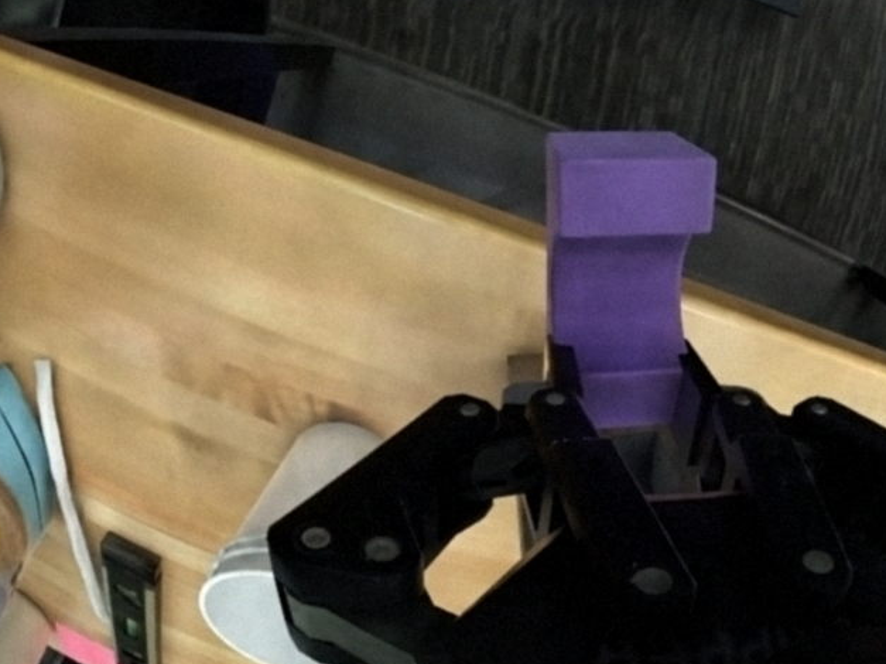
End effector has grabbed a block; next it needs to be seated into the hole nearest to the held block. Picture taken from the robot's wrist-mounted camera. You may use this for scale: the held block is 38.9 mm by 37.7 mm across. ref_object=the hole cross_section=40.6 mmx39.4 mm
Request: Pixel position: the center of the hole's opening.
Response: (614, 473)
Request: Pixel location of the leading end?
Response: (611, 389)
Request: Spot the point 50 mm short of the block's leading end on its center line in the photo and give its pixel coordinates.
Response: (620, 235)
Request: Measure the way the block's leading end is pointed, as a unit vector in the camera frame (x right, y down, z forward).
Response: [0.03, 0.95, 0.31]
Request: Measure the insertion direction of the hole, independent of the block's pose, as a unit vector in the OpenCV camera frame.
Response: [0.04, 0.96, 0.28]
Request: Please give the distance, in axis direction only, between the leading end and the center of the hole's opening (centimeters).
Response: 3.01 cm
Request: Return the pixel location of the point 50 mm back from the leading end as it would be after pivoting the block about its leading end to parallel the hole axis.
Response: (617, 233)
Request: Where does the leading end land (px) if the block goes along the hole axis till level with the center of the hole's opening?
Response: (606, 464)
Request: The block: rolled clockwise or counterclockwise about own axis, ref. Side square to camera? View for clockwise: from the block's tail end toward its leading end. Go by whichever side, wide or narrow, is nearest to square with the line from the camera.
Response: Counterclockwise
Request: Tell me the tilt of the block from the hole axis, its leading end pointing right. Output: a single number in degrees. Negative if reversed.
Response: -1
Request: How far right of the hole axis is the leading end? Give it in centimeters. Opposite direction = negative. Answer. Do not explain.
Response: -0.30
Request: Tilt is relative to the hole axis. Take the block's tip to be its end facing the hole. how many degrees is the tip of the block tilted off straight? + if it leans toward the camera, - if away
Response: -2°
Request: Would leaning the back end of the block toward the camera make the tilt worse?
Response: Yes
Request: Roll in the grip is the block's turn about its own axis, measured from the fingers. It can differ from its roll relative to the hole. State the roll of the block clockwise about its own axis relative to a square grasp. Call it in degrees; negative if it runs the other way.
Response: -2
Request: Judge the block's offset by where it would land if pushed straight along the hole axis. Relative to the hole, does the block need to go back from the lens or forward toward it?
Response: Forward toward the lens, 4.3 mm.
